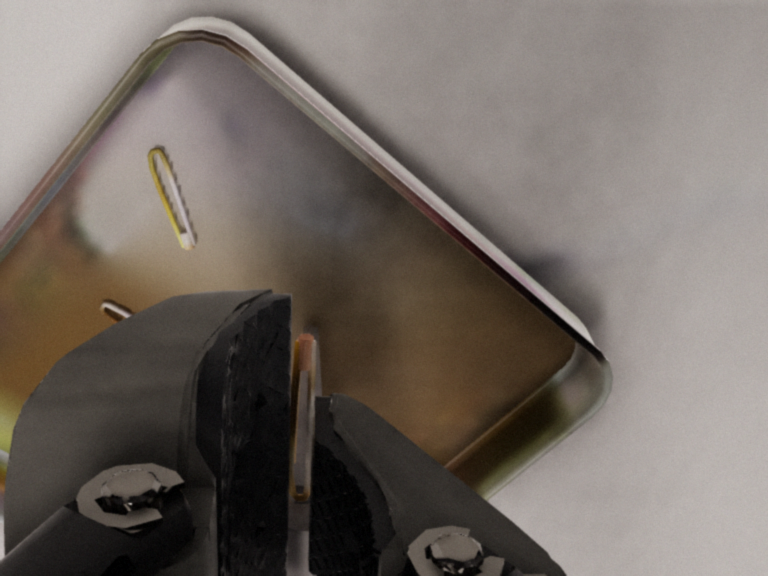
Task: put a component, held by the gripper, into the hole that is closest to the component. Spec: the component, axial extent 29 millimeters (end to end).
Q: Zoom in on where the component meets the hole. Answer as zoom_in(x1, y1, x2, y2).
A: zoom_in(170, 350, 380, 560)
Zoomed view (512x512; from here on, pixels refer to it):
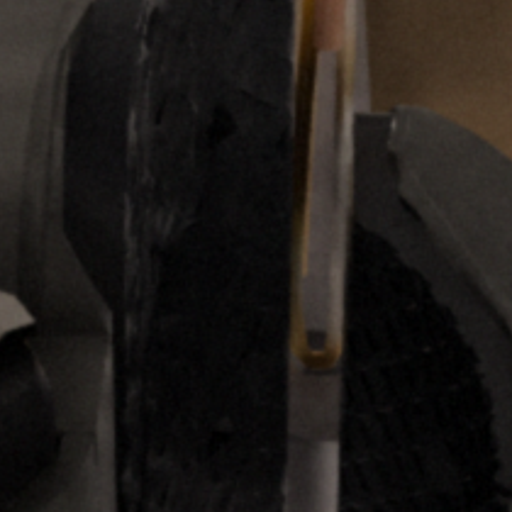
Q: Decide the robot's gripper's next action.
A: Swing the component's rear end 8 deg closer to the camera, pivoting on its leading end. Move the component 1.8 mm right and 1.8 mm farther from the camera. Then push it straight in.
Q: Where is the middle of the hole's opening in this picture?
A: (343, 352)
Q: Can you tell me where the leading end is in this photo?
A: (315, 368)
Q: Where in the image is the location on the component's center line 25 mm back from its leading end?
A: (330, 25)
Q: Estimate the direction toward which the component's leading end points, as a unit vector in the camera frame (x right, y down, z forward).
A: [-0.07, 0.92, 0.37]
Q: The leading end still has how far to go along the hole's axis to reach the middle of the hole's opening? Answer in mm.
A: 0.2 mm
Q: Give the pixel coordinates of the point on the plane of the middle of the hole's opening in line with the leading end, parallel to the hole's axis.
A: (315, 371)
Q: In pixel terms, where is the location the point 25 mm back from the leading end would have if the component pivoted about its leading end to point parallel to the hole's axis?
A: (333, 55)
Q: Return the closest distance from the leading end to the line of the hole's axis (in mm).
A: 2.5 mm
